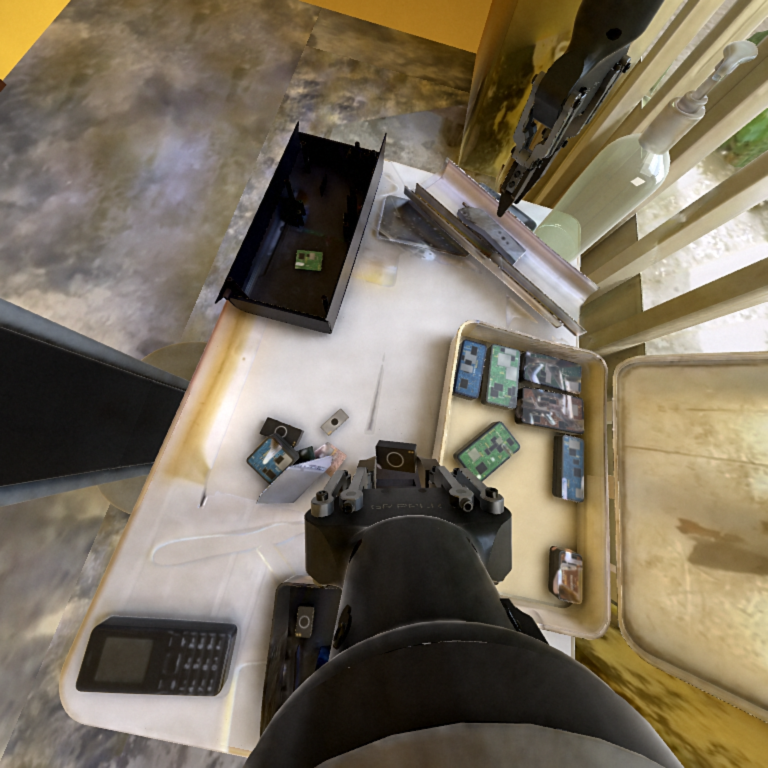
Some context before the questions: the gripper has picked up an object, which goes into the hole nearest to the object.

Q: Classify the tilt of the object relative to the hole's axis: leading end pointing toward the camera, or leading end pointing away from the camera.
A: away
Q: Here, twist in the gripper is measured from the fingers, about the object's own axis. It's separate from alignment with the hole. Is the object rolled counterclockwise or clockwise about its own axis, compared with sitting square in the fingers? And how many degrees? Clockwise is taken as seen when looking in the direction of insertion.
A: 15.7° clockwise
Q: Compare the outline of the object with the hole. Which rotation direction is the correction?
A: Counterclockwise
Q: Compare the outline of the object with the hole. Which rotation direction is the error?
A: Clockwise
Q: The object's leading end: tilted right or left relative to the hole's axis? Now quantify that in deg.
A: 4.8° right
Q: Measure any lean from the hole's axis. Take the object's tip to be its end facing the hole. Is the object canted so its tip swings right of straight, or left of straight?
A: Right
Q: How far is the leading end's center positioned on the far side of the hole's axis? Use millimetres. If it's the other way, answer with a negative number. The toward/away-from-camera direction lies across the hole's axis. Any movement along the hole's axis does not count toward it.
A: -0.2
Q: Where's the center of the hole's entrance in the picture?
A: [395, 482]
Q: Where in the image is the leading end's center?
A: [396, 467]
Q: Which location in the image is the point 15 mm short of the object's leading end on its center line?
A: [396, 453]
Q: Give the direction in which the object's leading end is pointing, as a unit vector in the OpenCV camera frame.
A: [0.05, 0.95, 0.32]
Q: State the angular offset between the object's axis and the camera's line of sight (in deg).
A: 52.9
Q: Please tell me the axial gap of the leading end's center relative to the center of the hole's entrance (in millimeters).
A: 16.0
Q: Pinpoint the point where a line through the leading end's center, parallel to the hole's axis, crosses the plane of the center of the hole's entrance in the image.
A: [395, 482]
